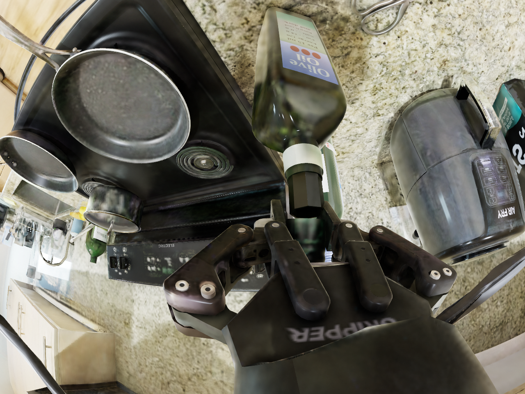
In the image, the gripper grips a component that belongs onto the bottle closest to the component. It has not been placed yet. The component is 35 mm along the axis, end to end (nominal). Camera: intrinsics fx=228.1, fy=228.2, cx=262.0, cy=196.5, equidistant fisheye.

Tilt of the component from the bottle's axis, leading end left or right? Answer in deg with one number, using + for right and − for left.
4
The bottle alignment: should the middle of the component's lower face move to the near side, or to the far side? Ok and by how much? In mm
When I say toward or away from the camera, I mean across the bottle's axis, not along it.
4 mm to the far side
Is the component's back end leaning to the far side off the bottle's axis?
Yes
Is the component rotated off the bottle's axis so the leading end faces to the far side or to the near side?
Near side
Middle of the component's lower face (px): [303, 220]
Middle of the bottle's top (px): [307, 212]
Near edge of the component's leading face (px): [302, 218]
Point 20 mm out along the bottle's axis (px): [309, 240]
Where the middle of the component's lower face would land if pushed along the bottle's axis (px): [302, 211]
